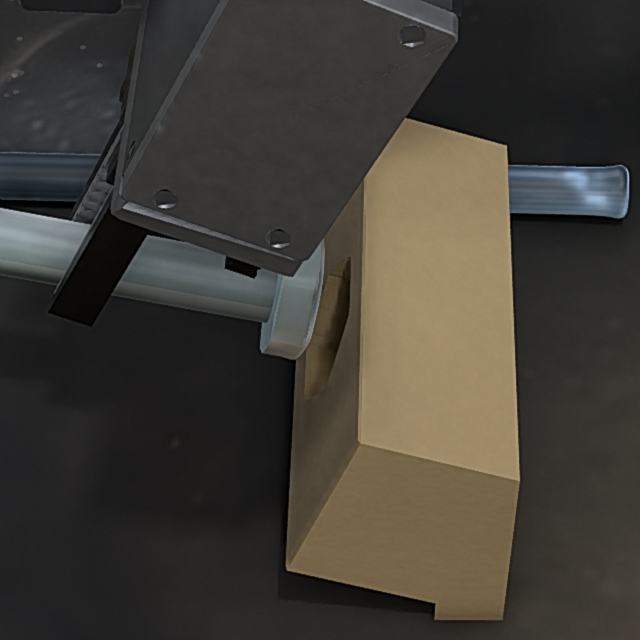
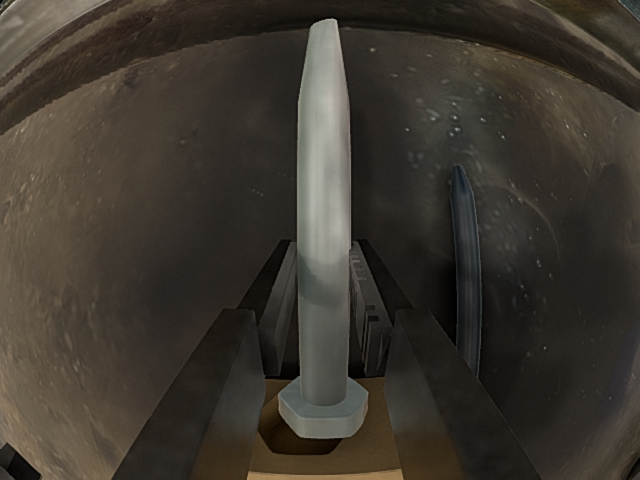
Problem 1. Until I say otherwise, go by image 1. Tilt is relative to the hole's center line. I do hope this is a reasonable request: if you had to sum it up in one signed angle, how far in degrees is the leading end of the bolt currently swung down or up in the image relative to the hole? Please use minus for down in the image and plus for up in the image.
+4°
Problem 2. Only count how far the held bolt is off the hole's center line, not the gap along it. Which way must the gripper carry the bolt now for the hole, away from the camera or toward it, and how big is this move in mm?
Toward the camera, 5.8 mm.
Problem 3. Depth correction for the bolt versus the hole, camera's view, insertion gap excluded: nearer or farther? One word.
nearer
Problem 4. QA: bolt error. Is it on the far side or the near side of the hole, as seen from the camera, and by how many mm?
Far side, 5.8 mm
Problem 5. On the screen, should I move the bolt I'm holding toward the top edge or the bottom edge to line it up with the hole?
bottom
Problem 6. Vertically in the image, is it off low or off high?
High
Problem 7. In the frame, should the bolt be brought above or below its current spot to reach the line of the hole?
Below
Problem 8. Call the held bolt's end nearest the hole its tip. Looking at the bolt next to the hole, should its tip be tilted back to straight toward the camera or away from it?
Its tip should be tilted back away from the camera.
